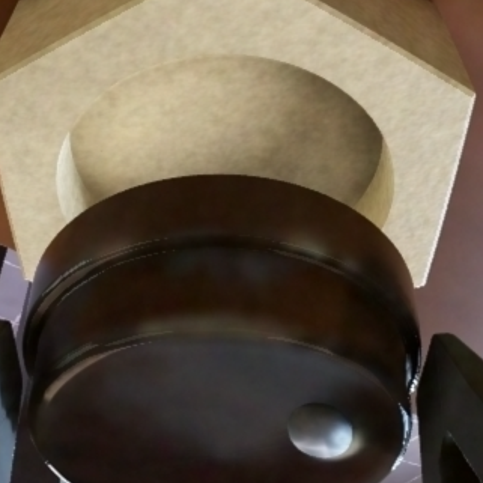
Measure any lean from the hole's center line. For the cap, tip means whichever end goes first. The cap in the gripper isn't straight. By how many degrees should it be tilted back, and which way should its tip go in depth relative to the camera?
3°, tip toward the camera
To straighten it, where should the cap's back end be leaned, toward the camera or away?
It should be leaned away from the camera.
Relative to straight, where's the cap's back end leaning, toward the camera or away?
It's leaning toward the camera.
